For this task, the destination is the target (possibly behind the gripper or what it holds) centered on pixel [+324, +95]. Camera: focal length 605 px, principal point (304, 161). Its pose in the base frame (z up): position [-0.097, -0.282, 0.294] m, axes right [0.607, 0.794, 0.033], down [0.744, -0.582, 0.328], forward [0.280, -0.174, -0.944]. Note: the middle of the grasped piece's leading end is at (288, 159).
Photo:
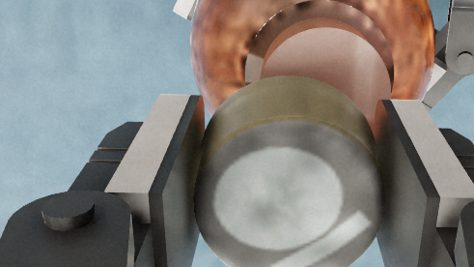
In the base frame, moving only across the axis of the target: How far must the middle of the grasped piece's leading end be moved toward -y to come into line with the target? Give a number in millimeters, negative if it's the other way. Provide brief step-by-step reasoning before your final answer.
Move to the right ≈ 8.1 mm, along [0.49, 0.87, 0.00]
Move away from the viewer ≈ -8.1 mm, along [0.87, -0.49, 0.00]
y: 8.1 × 0.87 + -8.1 × -0.49 = 11.0 mm
Answer: -11.0

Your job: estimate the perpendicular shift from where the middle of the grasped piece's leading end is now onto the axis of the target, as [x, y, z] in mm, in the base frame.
[-3.1, 11.1, 0.0]

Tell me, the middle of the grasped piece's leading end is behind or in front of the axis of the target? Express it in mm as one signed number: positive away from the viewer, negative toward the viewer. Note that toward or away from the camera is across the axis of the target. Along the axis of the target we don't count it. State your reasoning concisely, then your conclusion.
Leading end at (288, 159), target at (324, 95)
Gap along the axis ≈ 10.0 mm
Pushed straight on, it lands at (288, 142)
Its miss has a component of 41.4 px away from the viewer
Scale that way ≈ 5.1 px/mm
Offset = 41.4 / 5.1 = 8.1 mm
Answer: 8.1

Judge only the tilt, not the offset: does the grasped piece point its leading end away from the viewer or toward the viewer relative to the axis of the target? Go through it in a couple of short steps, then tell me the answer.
Leading end at (288, 159)
10 mm back along its center line: (289, 185)
If it were straight, that would be at (289, 179)
The difference has a component of 6.3 px away from the viewer
At about 5.8 px/mm, that's 6.3 / 5.8 = 1.1 mm
Its rear end leans asin(1.1 / 10) = 6° that way, so its leading end points toward the viewer
Answer: toward

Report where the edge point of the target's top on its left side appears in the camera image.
(258, 104)

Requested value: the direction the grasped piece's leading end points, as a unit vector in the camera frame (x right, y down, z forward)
[-0.04, -0.43, 0.90]

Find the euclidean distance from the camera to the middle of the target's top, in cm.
11.4 cm

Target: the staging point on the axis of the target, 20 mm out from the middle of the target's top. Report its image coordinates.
(333, 124)

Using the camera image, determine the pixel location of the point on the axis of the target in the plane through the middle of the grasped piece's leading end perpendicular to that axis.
(328, 108)
